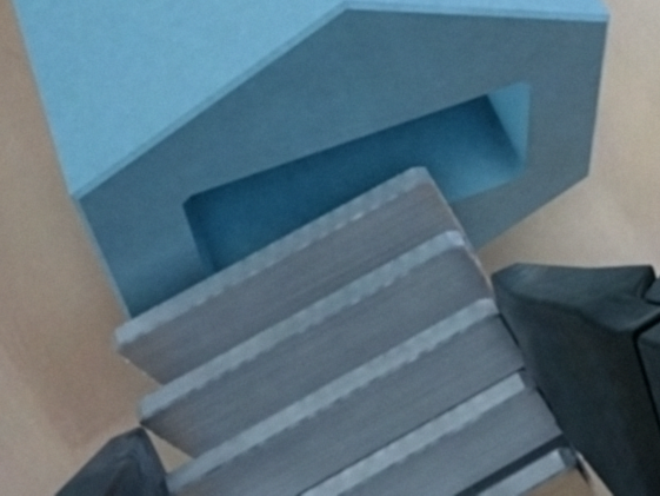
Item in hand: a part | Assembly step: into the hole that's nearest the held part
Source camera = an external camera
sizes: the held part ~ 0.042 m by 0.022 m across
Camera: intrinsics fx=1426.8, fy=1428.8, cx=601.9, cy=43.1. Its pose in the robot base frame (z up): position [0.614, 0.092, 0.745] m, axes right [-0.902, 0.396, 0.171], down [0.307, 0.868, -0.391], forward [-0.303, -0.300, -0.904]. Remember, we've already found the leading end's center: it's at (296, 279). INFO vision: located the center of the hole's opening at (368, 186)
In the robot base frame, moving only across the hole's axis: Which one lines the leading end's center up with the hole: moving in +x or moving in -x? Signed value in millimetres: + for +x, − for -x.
-11
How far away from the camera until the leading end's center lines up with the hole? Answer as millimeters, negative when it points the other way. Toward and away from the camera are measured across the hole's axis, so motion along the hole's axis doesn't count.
-9
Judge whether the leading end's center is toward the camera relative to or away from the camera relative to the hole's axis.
Away
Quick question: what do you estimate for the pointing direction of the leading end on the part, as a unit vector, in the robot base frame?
[0.03, -0.96, -0.27]
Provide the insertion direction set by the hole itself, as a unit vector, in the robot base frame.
[0.00, -0.97, -0.24]
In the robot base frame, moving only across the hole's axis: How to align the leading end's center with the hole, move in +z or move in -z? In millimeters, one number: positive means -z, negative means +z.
-10
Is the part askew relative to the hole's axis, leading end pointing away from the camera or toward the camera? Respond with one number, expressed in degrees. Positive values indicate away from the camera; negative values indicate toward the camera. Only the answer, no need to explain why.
+1.8
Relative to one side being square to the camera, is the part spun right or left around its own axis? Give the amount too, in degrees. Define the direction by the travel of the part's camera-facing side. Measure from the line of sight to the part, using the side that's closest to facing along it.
Left, 9.4°
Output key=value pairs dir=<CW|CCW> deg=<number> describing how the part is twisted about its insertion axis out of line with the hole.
dir=CCW deg=14.2
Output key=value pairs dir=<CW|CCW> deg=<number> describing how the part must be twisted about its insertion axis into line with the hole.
dir=CW deg=14.2
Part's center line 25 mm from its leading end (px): (370, 452)
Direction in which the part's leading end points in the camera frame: [-0.46, -0.72, 0.52]
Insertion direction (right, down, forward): [-0.43, -0.75, 0.51]
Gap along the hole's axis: 3 mm
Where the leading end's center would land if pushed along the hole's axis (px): (288, 257)
